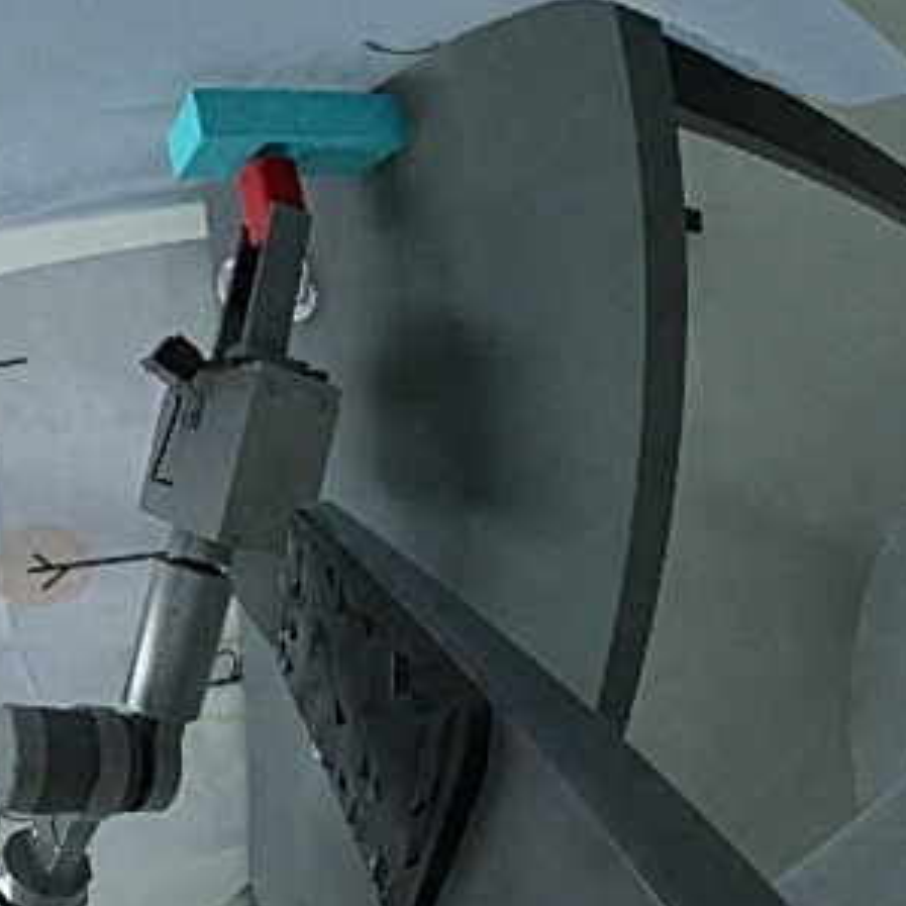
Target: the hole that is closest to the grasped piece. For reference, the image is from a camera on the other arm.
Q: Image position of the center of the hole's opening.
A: [278, 153]
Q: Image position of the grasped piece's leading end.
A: [265, 166]
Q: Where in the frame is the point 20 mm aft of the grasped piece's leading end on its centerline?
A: [272, 197]
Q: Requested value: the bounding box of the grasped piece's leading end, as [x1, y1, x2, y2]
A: [235, 155, 297, 176]
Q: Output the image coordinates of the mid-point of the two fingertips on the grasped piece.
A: [275, 221]
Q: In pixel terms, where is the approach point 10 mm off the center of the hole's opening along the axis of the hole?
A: [281, 169]
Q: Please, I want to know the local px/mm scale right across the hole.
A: 1.8
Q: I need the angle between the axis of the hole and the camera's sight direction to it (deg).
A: 70 degrees
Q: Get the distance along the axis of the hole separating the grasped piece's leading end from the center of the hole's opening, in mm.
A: 2 mm
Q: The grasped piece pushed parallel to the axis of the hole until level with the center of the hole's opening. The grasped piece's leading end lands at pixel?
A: [265, 163]
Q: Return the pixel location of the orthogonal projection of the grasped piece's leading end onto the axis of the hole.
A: [278, 157]
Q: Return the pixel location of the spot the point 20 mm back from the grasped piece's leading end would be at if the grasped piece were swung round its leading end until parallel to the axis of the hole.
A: [272, 197]
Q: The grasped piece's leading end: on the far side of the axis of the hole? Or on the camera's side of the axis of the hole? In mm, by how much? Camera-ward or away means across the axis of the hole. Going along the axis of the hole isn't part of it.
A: Can't tell exactly from this view: somewhere between 9 mm to the far side and 31 mm to the far side. A closer look or another angle would help.
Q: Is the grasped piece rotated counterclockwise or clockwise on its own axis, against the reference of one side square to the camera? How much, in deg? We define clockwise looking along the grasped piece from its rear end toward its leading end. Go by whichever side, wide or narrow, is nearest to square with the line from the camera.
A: Clockwise, 25 degrees
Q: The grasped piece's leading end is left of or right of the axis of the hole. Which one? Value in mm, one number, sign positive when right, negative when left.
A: -8
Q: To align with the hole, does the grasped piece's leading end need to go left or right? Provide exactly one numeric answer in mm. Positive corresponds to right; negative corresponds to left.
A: +8
